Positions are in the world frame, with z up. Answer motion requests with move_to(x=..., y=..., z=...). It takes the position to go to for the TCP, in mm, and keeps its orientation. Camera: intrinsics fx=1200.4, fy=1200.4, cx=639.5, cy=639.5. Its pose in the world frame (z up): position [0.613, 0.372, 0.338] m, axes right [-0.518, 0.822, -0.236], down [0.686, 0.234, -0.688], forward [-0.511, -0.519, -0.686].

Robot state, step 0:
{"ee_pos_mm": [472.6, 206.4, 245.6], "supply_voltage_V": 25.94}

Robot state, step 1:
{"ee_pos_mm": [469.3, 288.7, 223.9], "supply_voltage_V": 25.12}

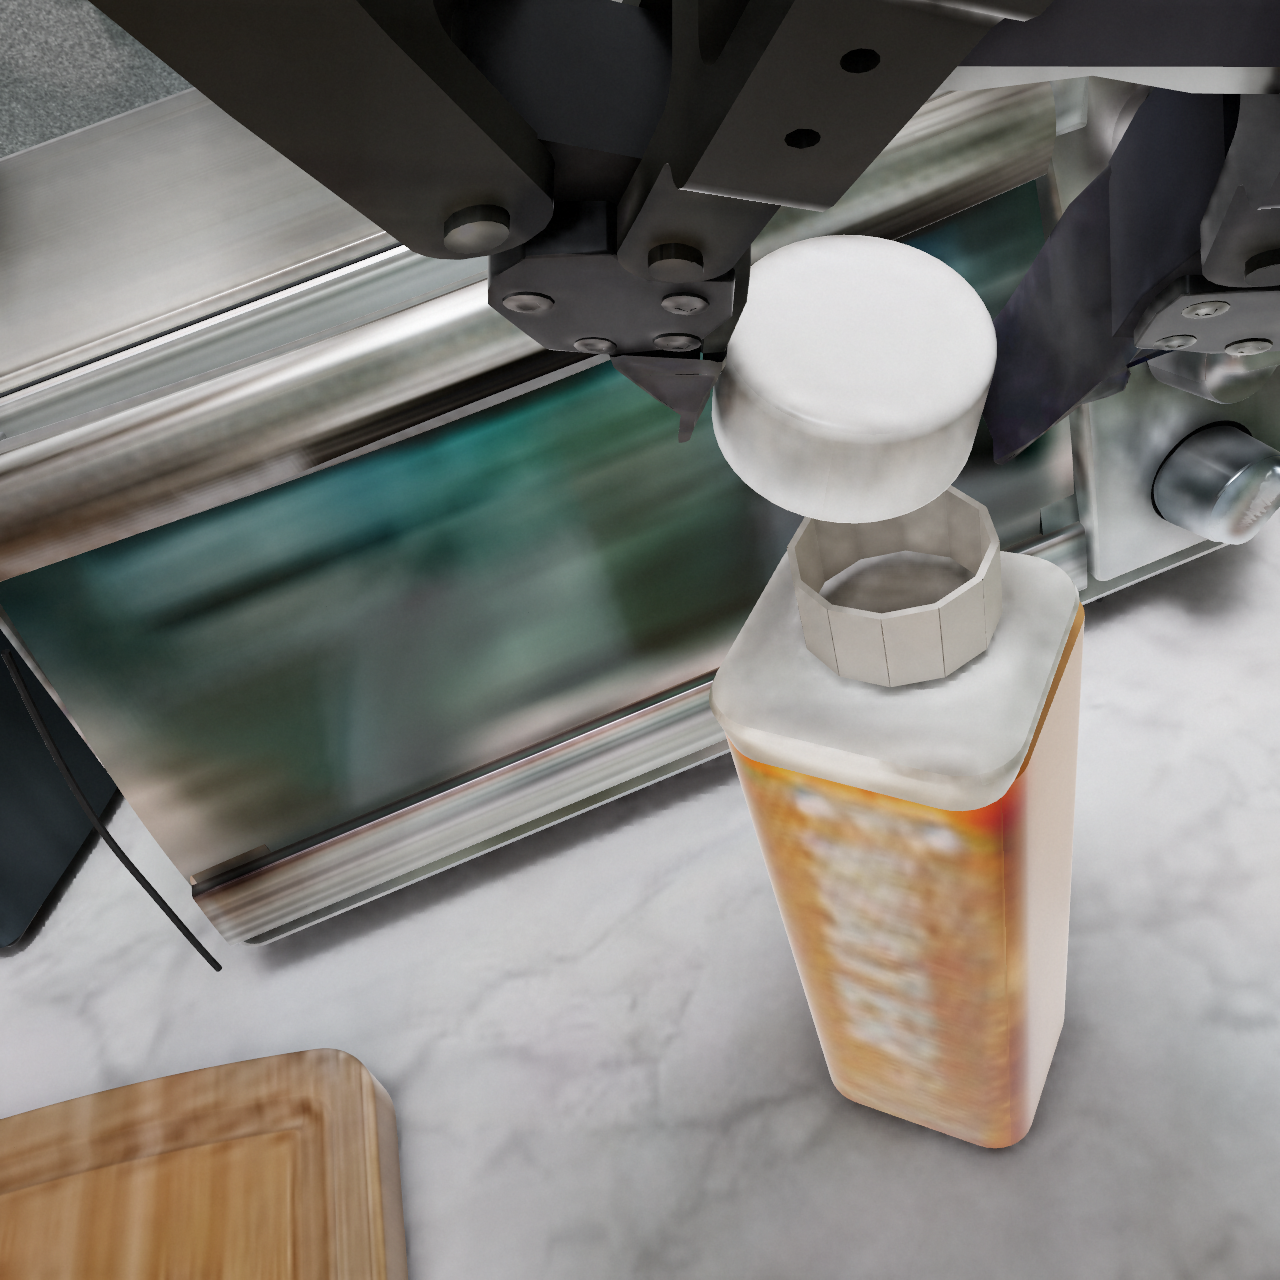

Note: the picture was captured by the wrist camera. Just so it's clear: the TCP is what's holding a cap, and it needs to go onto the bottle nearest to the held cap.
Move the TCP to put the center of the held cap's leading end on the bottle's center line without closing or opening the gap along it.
move_to(x=467.2, y=293.7, z=223.9)
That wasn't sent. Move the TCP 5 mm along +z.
move_to(x=469.3, y=288.7, z=228.9)
